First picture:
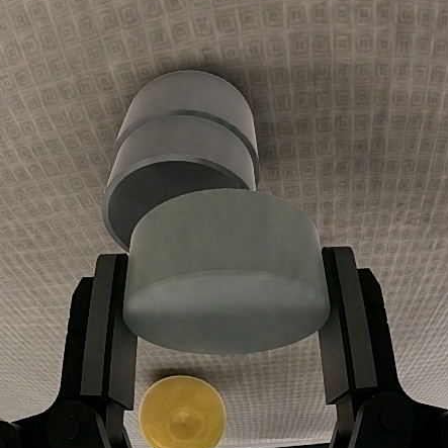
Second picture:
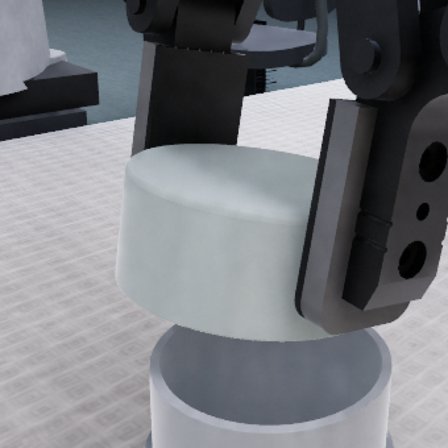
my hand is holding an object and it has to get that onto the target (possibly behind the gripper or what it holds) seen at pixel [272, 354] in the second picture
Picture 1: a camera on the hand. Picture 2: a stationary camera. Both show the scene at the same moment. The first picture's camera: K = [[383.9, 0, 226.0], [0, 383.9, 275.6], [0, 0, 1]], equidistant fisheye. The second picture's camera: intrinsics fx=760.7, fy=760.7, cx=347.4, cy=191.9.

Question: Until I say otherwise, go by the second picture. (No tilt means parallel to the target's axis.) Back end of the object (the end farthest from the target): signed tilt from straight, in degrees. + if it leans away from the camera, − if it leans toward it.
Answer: 6°

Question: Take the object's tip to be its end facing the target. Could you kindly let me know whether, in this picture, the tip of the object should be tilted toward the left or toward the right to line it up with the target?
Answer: The tip should be tilted toward the right.

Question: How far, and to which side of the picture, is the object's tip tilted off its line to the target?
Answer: 7° to the left

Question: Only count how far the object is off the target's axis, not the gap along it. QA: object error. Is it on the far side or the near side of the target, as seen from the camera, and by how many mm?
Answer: Far side, 12.6 mm

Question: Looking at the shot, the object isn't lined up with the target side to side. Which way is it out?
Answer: Left

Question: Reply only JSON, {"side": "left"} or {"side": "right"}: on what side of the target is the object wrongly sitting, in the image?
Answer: {"side": "left"}
